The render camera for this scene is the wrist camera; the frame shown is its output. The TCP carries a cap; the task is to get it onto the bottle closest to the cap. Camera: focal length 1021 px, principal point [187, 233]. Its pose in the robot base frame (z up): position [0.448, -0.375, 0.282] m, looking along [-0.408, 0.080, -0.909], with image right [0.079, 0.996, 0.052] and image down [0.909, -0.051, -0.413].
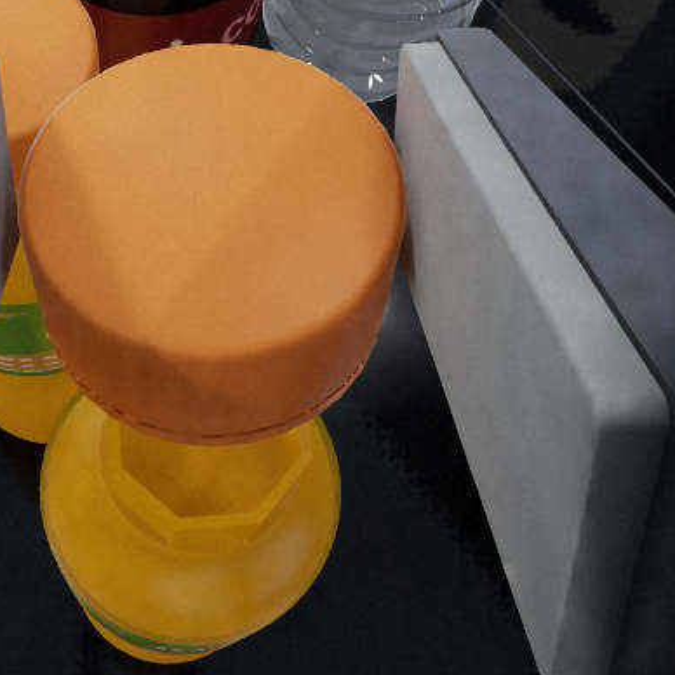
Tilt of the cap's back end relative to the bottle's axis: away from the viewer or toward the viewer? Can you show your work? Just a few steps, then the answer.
If it were straight, the cap would be seen about 22° from end-on
It's seen about 29° from end-on
Its back end leans 29 - 22 = 7° away from the viewer, so its leading end points toward the viewer
So: Away

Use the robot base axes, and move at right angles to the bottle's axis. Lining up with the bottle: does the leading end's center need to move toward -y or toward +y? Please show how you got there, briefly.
Move to the right ≈ 3.1 mm, along [0.31, 0.95, 0.00]
Move away from the viewer ≈ -4.1 mm, along [-0.95, 0.31, 0.00]
y: 3.1 × 0.95 + -4.1 × 0.31 = 1.7 mm
So: +y

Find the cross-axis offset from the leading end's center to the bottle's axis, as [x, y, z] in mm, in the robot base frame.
[4.9, 1.6, 0.0]

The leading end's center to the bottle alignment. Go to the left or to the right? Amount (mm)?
Right, 3.1 mm

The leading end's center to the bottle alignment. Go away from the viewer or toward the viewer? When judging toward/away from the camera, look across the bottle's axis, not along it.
Toward

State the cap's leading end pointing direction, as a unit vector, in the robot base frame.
[0.14, 0.07, -0.99]

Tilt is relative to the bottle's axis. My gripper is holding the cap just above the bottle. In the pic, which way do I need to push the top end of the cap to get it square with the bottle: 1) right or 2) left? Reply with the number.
1

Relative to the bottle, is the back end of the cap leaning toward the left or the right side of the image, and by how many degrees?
Toward the left side, 6 degrees

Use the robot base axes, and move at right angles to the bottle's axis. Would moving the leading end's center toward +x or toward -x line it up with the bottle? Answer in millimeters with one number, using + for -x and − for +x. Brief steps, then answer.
Move to the right ≈ 3.1 mm, along [0.31, 0.95, 0.00]
Move away from the viewer ≈ -4.1 mm, along [-0.95, 0.31, 0.00]
x: 3.1 × 0.31 + -4.1 × -0.95 = 4.9 mm
So: -4.9

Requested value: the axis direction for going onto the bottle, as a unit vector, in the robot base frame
[0.00, 0.00, -1.00]
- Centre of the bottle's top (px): [208, 424]
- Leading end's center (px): [212, 287]
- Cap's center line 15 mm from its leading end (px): [211, 199]
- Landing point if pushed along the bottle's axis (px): [192, 387]
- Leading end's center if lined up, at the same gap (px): [234, 334]
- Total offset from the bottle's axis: 5.1 mm
